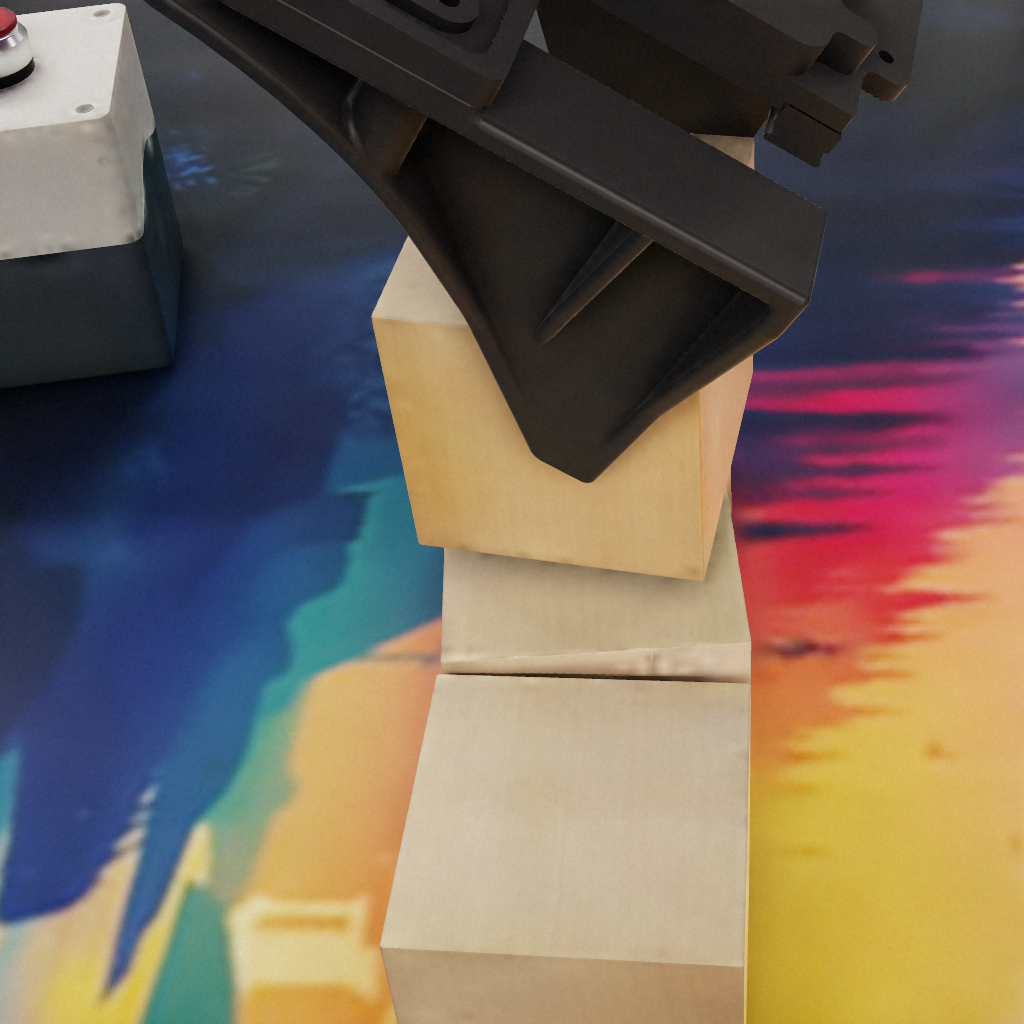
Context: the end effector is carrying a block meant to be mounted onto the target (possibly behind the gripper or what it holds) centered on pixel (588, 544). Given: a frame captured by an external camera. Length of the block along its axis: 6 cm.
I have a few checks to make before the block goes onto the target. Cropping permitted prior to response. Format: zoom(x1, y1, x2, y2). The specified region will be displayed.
zoom(400, 220, 920, 740)
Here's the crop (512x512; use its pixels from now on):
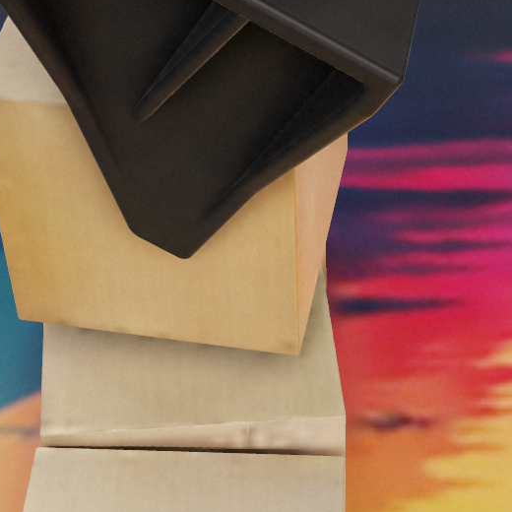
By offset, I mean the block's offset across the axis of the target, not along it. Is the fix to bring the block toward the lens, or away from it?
Toward the lens, 18 mm.
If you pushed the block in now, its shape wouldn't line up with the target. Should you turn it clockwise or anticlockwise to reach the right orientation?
Turn it anticlockwise.
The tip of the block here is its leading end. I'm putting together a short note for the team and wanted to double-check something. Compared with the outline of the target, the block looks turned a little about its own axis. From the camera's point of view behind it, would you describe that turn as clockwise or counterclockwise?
Clockwise
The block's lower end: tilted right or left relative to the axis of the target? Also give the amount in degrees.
0.9 deg right
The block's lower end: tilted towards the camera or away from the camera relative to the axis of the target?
away
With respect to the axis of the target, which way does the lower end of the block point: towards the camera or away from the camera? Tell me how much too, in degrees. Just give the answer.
6.8 deg away
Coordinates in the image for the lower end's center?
(188, 232)
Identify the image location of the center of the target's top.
(185, 319)
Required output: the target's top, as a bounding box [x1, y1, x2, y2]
[38, 216, 347, 436]
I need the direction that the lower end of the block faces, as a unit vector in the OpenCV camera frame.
[0.10, 0.67, 0.73]
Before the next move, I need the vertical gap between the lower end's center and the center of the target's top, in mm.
7
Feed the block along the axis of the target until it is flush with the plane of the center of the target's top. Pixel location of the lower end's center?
(190, 259)
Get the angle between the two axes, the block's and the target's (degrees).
6.8
